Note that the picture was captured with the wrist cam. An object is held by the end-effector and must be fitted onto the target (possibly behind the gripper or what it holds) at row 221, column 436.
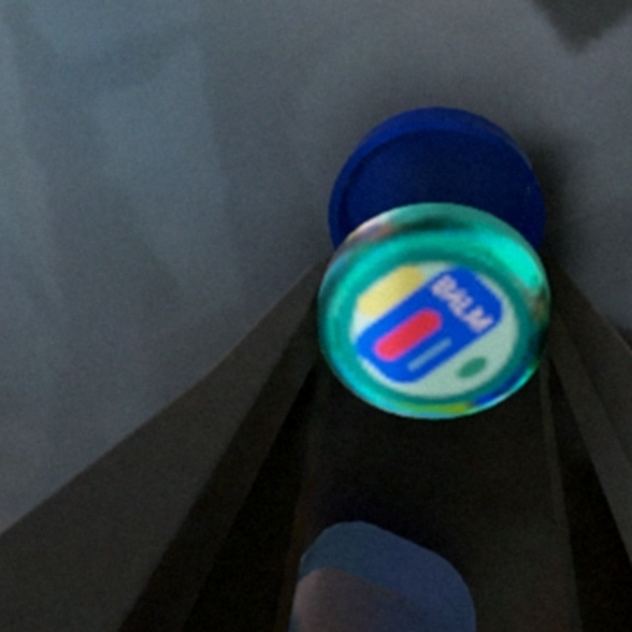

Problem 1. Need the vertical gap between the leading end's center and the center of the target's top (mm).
3.6 mm
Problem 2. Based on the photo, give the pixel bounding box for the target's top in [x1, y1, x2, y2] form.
[327, 119, 544, 313]
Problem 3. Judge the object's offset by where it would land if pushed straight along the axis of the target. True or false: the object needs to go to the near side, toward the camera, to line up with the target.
True
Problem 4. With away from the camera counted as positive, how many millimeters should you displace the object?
-12.6 mm
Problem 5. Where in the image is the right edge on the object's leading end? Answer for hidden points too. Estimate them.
(548, 306)
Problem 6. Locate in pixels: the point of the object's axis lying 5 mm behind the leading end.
(435, 324)
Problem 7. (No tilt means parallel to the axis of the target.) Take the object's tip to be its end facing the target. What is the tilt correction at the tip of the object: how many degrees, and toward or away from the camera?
2° away from the camera
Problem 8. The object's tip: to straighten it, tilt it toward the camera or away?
Away, by 2°.
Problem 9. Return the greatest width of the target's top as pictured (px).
217 px
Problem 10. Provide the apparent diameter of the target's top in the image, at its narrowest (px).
193 px
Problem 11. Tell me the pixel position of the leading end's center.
(435, 302)
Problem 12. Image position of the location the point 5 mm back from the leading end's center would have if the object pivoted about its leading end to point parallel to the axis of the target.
(434, 323)
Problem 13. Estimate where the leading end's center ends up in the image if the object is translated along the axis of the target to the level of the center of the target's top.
(436, 289)
